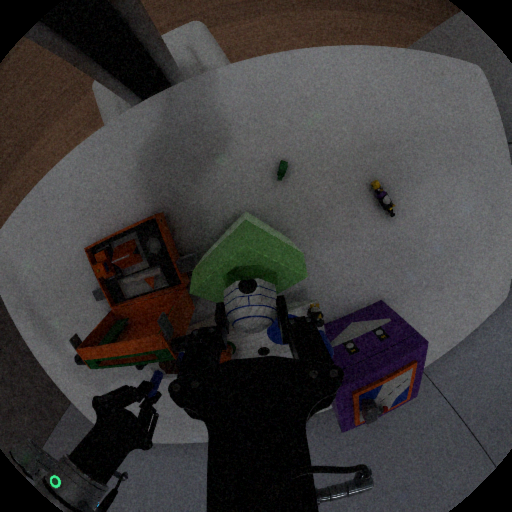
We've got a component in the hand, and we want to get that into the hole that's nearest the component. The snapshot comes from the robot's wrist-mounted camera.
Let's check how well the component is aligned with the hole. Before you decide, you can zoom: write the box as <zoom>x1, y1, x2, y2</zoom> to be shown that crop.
<zoom>190, 250, 290, 350</zoom>
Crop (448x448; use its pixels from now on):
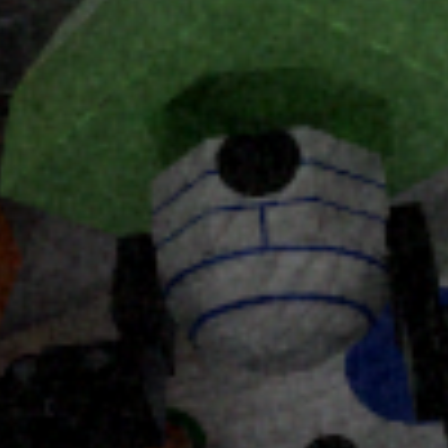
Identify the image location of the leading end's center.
x=270, y=190
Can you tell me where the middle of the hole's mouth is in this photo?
x=272, y=139
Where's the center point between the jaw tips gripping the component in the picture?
x=276, y=259
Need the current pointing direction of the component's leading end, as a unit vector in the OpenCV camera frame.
[-0.09, -0.78, 0.62]
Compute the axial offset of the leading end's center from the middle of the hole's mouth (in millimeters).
9 mm
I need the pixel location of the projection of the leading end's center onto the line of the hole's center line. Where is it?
x=273, y=185
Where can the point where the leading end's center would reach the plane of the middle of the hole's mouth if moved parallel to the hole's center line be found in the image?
x=269, y=145
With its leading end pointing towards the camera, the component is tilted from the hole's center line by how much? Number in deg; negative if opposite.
-1
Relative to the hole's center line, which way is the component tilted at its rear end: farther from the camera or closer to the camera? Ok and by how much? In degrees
closer, 1°
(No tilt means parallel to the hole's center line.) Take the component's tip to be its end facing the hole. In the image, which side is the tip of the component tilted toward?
Left
